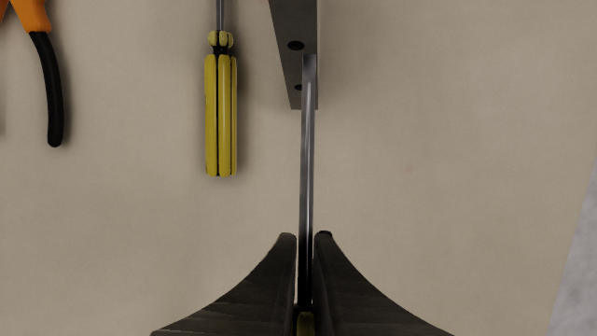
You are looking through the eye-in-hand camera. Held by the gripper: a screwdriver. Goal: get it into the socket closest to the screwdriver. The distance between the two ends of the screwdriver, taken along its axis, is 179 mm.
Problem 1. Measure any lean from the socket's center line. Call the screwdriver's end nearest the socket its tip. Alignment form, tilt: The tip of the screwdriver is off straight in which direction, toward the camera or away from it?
The tip is off straight by 6.7° toward the camera.

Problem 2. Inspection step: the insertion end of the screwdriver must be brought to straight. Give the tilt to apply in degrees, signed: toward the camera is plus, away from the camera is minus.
-6.7°

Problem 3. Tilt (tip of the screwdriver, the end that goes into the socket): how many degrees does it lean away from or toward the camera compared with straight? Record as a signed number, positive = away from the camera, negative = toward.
-6.7°

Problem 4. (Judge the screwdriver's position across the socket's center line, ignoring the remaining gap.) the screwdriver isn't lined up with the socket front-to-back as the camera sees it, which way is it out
forward, toward the camera

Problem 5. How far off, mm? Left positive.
-5 mm

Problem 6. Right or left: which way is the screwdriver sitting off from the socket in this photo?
right

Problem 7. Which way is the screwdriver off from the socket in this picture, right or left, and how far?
Right, 5 mm
